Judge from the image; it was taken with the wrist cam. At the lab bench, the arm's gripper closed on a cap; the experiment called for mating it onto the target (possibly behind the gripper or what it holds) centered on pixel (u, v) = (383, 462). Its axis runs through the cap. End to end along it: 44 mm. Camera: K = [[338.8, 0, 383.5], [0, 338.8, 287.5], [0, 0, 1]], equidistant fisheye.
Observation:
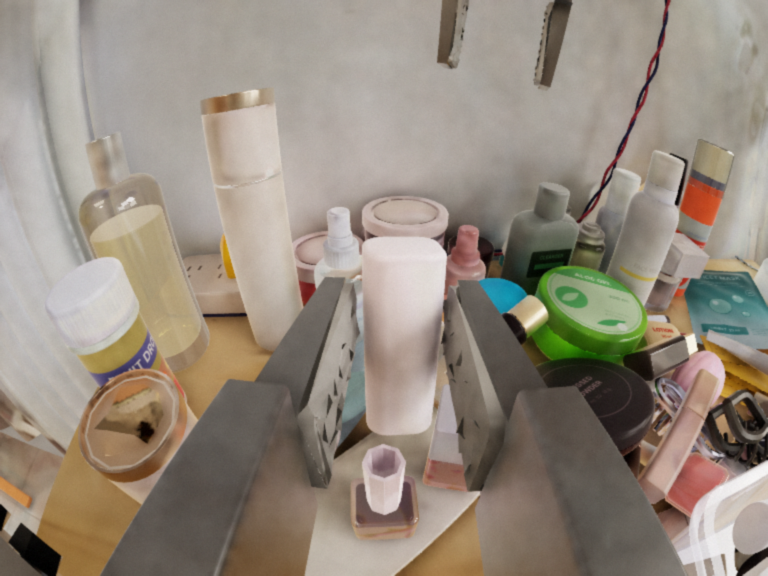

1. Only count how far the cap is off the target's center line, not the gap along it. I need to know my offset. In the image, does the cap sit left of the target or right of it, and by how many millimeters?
Right of it, 4 mm

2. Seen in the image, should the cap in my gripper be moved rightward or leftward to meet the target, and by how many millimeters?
Leftward, 4 mm

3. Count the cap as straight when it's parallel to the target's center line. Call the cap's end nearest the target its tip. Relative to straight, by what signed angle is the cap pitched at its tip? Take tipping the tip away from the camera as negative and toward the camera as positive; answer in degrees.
+14°

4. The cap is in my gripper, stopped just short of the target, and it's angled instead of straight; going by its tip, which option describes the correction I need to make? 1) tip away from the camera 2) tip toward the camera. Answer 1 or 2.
1

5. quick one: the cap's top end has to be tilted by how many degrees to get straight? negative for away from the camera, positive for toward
+14°
